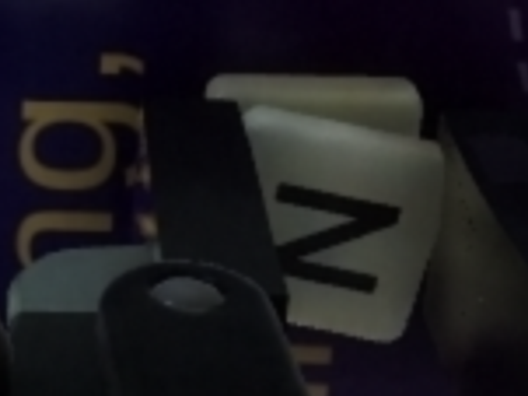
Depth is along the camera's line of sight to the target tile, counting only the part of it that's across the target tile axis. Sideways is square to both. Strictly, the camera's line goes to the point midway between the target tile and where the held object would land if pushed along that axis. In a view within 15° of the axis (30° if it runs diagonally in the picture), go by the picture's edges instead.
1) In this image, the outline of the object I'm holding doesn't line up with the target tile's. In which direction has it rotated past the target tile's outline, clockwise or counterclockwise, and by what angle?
Clockwise, 11.4°.
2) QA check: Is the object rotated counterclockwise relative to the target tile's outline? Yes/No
No
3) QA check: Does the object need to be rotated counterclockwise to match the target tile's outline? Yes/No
Yes
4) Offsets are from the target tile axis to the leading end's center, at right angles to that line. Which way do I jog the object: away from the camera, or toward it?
toward
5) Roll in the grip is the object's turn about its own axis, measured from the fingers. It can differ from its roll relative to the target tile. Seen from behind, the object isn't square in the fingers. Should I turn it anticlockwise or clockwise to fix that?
anticlockwise
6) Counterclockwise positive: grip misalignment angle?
-10.5°
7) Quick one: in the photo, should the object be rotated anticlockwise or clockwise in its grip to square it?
It should be rotated anticlockwise in its grip.
